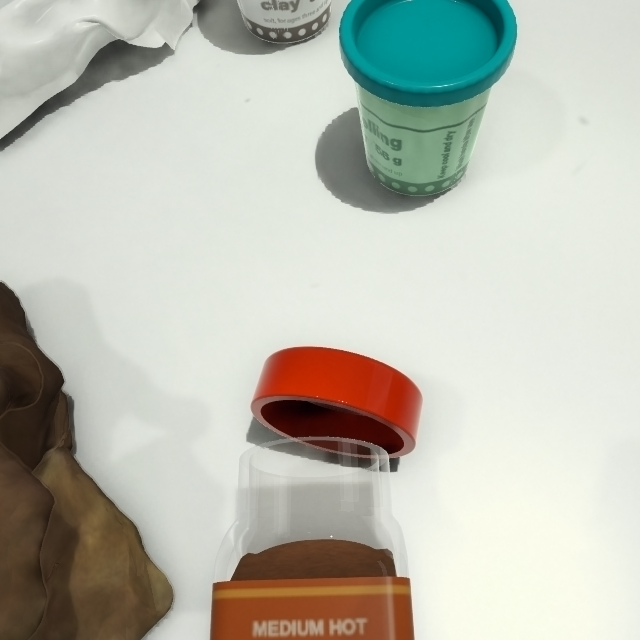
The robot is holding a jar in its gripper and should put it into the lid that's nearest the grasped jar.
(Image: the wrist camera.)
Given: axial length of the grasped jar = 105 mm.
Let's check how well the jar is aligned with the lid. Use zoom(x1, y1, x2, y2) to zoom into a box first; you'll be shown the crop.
zoom(180, 250, 570, 640)
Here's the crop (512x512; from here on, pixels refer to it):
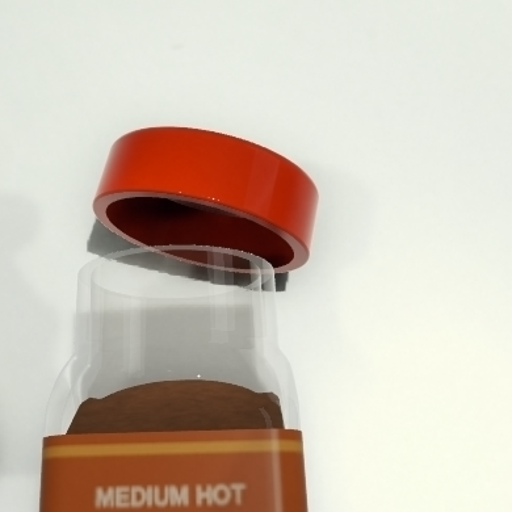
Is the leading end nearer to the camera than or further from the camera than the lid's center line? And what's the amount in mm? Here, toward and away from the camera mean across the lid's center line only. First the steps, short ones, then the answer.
Leading end at (175, 274), lid at (198, 234)
Gap along the axis ≈ 8.9 mm
Pushed straight in, it lands at (186, 231)
Its miss has a component of 0.2 px nearer to the camera
Scale that way ≈ 1.43 px/mm
Offset = 0.2 / 1.43 = 0.1 mm
So: 0.1 mm nearer
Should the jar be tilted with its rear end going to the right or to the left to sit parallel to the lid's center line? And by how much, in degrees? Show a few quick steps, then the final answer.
Leading end at (175, 274)
30 mm back along its center line: (178, 439)
If it were straight, that would be at (135, 435)
The difference has a component of 42.7 px to the right
At about 5.6 px/mm, that's 42.7 / 5.6 = 7.6 mm
Its rear end leans asin(7.6 / 30) = 15° that way, so its leading end points to the left
So: 15° left
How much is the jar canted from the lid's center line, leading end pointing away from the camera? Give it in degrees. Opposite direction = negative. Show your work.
If it were straight, the jar would be seen about 76° from end-on
It's seen about 74° from end-on
Its rear end leans 76 - 74 = 2° nearer to the camera, so its leading end points further from the camera
So: +2
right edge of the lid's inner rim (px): (294, 259)
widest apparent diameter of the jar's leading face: 195 px
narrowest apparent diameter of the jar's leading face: 54 px
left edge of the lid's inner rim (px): (104, 210)
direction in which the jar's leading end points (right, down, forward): [-0.02, -0.89, 0.46]
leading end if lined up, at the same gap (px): (188, 277)
